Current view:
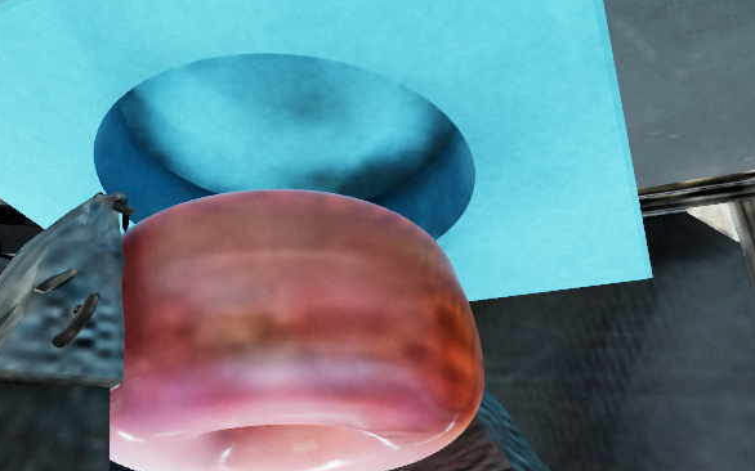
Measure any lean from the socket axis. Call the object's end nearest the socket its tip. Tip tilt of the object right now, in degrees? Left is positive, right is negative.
+6°
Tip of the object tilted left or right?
Left
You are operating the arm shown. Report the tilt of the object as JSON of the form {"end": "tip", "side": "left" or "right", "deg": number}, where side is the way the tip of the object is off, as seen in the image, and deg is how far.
{"end": "tip", "side": "left", "deg": 6}
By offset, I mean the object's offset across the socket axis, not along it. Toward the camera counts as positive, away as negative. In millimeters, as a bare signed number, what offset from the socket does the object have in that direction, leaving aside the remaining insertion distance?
-7
